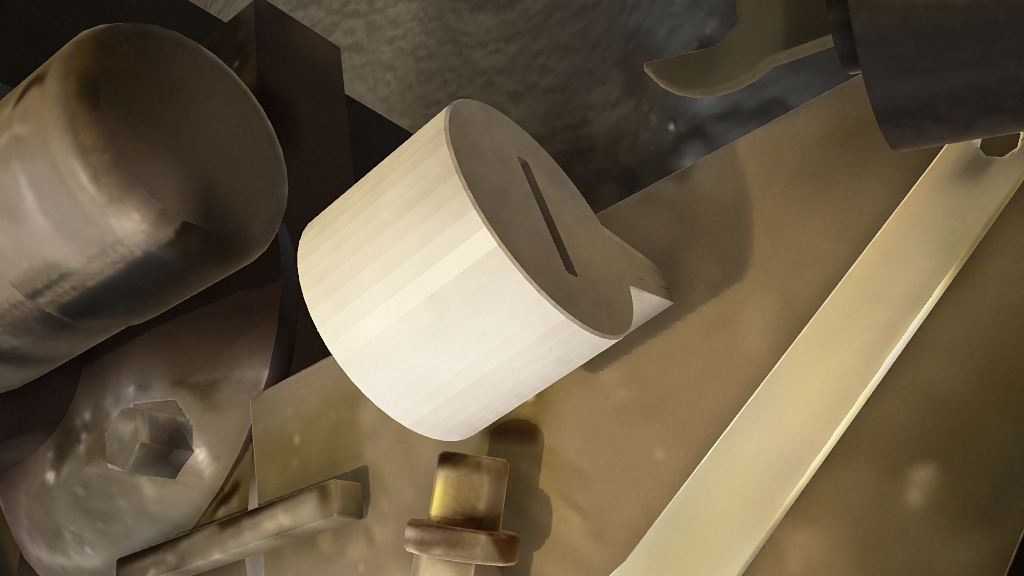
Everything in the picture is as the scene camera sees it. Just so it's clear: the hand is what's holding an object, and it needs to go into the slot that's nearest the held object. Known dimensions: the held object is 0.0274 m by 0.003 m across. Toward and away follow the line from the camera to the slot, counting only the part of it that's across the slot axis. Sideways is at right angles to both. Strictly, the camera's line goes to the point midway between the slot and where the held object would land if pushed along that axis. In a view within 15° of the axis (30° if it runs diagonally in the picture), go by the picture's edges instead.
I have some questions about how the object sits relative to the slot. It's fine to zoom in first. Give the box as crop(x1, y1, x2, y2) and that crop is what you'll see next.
crop(270, 0, 840, 570)
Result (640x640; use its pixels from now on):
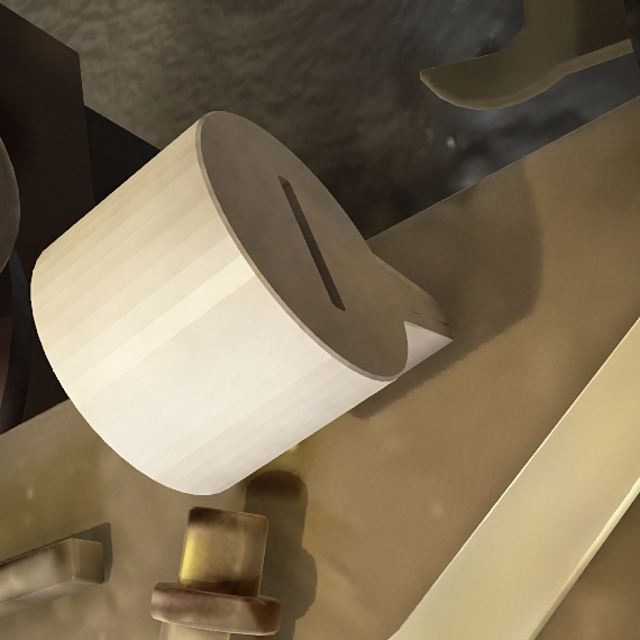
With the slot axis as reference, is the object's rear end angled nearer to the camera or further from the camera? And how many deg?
14° nearer
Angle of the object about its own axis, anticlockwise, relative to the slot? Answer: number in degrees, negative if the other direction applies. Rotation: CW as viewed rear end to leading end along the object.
2
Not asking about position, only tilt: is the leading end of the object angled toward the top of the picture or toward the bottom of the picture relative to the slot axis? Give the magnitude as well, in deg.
24° up
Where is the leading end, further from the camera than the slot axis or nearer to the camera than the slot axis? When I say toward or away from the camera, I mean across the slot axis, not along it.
nearer
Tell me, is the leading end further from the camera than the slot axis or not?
no
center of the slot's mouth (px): [310, 240]
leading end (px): [423, 32]
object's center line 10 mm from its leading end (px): [491, 15]
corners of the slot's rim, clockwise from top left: [276, 173], [289, 181], [346, 312], [333, 305]
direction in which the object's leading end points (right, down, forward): [-0.85, 0.09, 0.52]
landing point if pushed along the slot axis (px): [234, 183]
